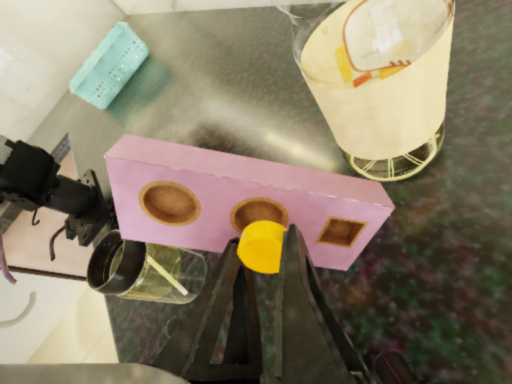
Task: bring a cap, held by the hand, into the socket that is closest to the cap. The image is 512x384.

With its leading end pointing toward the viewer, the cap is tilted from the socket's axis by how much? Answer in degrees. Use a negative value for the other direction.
-2.1

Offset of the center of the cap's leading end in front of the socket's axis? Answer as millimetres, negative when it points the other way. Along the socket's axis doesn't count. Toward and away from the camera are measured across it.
1.9

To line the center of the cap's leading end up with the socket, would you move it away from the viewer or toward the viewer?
away

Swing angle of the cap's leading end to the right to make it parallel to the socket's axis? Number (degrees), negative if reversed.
-8.0

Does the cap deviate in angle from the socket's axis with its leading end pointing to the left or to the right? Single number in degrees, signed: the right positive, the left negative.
8.0

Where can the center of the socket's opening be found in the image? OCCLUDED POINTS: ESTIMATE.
[258, 219]

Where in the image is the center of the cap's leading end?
[267, 238]

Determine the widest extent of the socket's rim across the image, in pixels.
50

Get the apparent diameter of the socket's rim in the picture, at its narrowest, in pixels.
35

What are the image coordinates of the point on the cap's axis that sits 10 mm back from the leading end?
[265, 252]

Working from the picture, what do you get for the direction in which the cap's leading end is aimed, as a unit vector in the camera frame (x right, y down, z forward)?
[0.16, -0.59, 0.79]

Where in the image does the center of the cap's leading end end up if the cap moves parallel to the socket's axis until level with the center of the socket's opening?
[266, 217]
